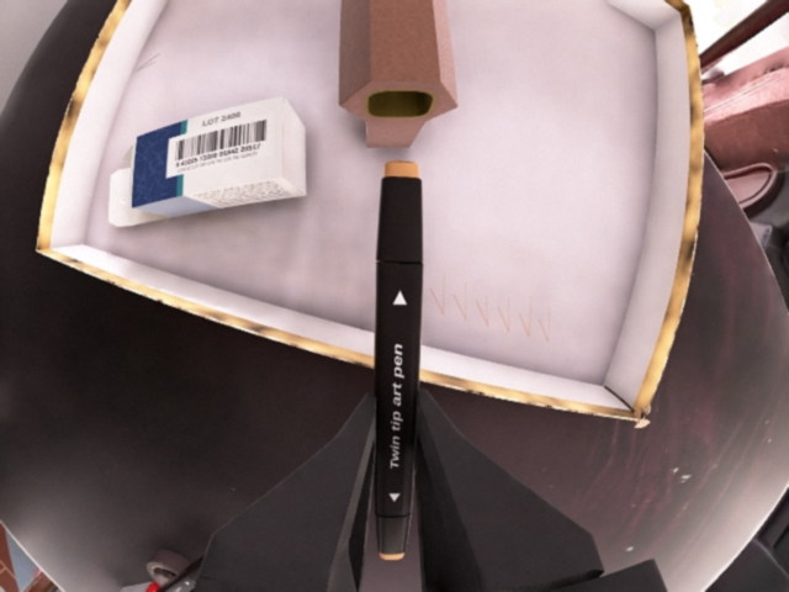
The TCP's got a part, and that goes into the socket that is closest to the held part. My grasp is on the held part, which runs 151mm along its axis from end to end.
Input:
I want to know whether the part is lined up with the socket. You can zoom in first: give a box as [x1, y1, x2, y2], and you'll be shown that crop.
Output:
[280, 50, 550, 320]
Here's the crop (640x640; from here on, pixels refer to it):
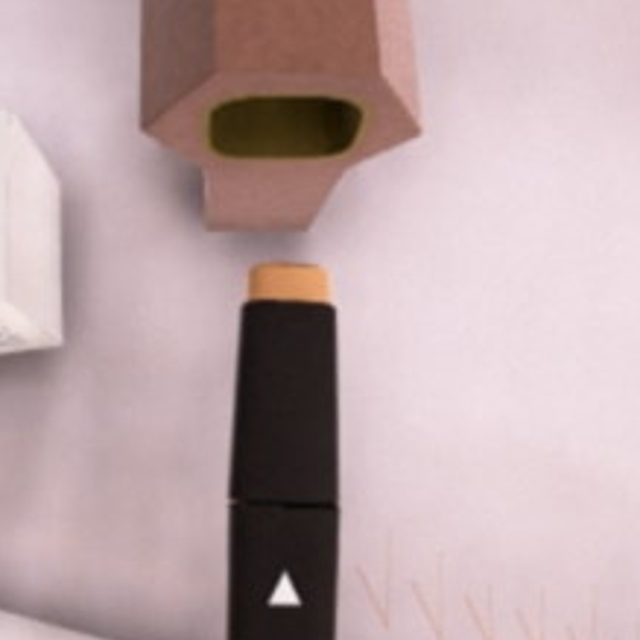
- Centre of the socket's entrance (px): (284, 129)
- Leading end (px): (287, 271)
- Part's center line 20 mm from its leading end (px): (284, 424)
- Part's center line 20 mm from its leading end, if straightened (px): (293, 424)
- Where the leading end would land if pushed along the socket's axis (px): (282, 130)

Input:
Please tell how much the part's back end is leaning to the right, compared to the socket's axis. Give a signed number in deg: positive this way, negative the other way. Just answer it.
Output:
-3.3

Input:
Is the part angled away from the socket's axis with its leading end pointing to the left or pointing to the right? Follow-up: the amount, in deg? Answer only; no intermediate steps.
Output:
3.3 degrees right

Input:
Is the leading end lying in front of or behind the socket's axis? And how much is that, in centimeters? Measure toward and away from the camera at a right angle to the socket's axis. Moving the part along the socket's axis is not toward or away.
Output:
0.02 cm behind

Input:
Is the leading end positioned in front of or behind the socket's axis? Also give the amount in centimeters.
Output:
0.02 cm behind

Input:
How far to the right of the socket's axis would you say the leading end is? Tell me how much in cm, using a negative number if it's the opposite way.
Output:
-0.03
